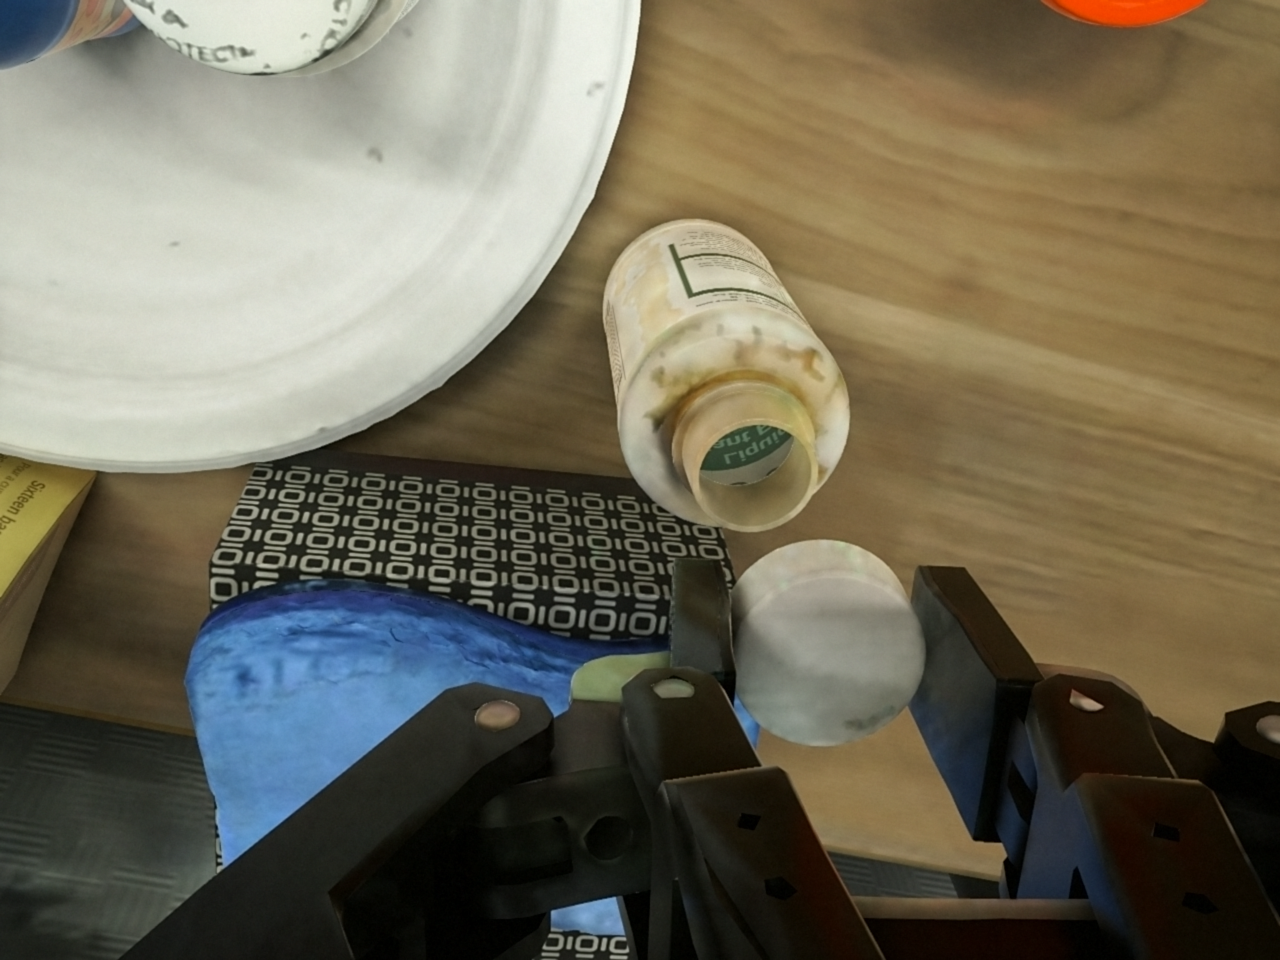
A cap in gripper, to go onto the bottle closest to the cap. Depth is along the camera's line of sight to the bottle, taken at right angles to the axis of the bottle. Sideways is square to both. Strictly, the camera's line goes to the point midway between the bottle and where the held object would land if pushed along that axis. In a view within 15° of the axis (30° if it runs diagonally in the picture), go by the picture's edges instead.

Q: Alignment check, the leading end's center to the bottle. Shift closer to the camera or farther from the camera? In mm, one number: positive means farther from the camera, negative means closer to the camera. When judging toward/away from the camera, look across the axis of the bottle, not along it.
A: -8
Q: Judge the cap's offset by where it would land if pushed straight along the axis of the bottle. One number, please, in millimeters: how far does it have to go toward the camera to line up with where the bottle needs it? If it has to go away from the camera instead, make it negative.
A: +8 mm
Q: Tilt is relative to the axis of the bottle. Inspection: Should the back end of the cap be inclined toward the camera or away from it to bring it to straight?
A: The back end should be inclined 9° away from the camera.
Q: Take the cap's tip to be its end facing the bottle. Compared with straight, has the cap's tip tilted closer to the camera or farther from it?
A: Farther from the camera.
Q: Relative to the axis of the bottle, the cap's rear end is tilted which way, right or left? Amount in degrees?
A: 0°
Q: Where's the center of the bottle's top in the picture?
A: (755, 477)
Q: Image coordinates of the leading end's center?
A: (814, 626)
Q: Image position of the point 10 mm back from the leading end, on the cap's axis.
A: (826, 659)
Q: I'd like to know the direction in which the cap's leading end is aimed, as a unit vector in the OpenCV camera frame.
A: [-0.02, -0.32, 0.95]
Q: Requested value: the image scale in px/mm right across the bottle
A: 6.0
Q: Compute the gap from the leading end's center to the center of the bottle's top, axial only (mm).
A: 33 mm
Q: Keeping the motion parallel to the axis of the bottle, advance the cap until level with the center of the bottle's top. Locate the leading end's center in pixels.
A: (773, 516)
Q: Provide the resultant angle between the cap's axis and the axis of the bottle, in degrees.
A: 9°
